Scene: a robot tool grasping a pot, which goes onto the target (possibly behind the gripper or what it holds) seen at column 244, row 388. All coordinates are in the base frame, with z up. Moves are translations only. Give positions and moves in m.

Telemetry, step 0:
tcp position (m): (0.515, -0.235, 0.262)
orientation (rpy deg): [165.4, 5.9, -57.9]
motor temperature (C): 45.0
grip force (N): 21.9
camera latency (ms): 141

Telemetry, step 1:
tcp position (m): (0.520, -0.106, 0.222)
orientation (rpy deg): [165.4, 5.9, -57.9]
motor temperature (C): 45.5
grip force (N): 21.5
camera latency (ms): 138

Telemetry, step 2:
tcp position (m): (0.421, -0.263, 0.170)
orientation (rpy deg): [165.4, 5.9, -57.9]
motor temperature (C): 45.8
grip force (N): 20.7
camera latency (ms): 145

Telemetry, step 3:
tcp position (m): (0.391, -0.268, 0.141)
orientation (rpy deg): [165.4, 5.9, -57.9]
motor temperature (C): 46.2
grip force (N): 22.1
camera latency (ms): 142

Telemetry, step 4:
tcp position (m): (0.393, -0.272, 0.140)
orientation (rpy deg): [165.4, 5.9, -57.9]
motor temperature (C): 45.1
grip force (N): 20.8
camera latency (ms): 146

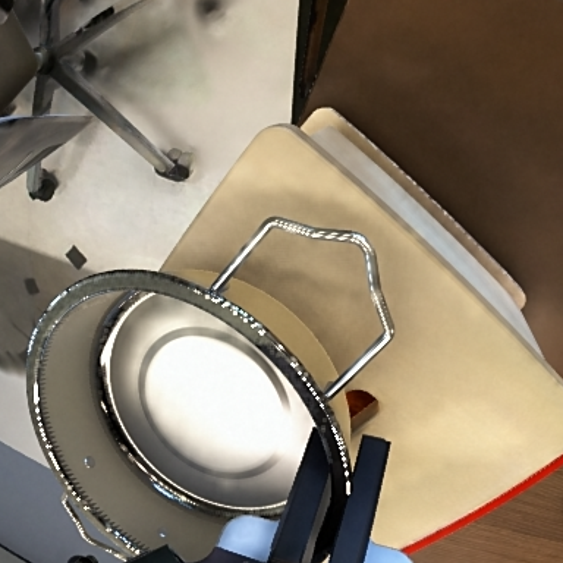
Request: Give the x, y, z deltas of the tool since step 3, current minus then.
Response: (0.002, -0.004, -0.001)
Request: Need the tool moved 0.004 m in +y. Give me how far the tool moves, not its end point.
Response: (0.000, 0.004, 0.000)
